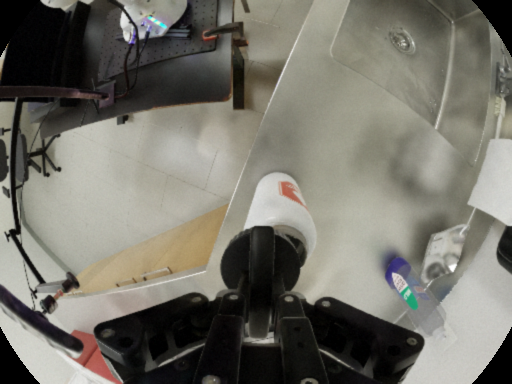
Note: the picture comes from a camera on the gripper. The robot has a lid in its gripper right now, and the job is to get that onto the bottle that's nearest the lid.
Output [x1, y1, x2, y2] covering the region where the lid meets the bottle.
[160, 184, 360, 384]
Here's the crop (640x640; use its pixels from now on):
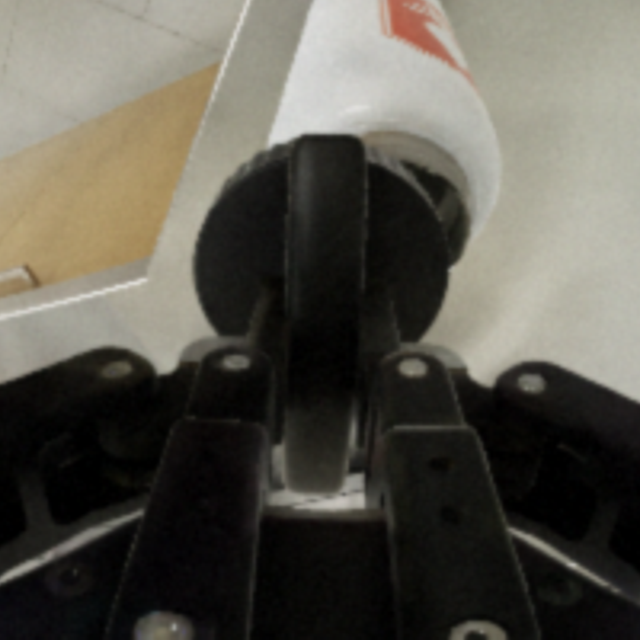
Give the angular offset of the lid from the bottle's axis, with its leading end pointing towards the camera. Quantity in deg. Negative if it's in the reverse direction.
-15
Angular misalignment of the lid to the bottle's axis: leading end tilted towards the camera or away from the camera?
Away
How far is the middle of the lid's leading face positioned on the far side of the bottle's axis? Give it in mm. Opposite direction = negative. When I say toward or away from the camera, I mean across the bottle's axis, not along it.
-8.9
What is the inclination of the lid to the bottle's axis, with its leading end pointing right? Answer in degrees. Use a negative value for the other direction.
-4
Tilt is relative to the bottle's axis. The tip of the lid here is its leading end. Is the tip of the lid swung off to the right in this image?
No.
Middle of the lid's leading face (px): x=321, y=248
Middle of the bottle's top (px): x=384, y=234
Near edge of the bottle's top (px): x=389, y=157
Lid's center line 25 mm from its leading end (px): x=321, y=284
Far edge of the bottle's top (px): x=380, y=299
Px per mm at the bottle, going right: 3.1
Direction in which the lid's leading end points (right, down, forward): [0.01, -0.03, 1.00]
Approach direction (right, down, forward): [0.09, -0.29, 0.95]
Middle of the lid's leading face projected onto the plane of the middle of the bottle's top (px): x=325, y=210
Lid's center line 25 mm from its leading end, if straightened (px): x=314, y=304
